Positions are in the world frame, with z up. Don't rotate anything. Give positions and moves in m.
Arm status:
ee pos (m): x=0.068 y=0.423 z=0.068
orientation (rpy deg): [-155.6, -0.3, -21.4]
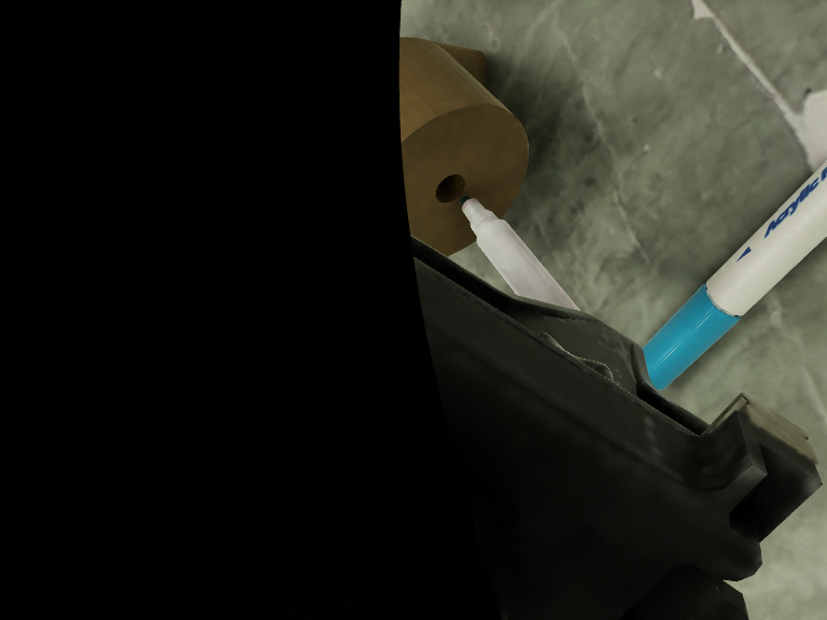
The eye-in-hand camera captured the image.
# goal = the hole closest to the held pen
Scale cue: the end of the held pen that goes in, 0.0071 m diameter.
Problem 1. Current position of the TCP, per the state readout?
x=0.068 y=0.423 z=0.068
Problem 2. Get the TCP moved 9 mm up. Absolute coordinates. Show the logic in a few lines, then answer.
Now at x=0.068 y=0.423 z=0.068
Move by x=0.000 y=0.000 z=0.009
x: 0.068 + 0.000 = 0.068
y: 0.423 + 0.000 = 0.423
z: 0.068 + 0.009 = 0.077
Answer: x=0.068 y=0.423 z=0.077
